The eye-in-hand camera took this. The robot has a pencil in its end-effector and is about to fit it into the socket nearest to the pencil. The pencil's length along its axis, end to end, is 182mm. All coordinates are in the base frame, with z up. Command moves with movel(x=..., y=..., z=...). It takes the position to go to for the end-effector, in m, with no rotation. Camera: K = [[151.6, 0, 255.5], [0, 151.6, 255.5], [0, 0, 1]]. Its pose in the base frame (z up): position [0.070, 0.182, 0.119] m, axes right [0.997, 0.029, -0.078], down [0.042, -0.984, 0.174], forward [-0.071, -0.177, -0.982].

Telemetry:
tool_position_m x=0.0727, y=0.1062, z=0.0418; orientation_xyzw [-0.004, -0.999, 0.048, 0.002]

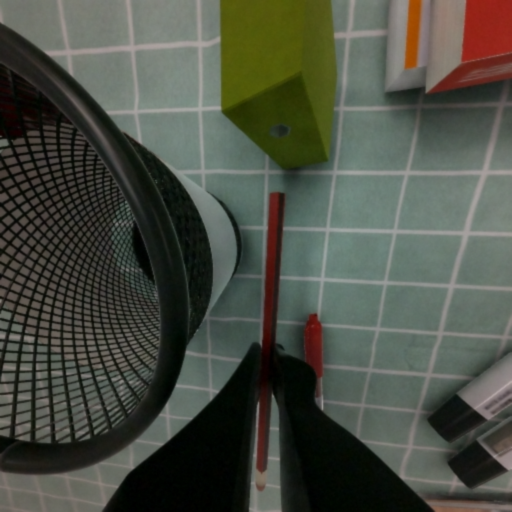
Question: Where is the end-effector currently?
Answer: x=0.0727, y=0.1062, z=0.0418
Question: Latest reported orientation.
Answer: [-0.004, -0.999, 0.048, 0.002]
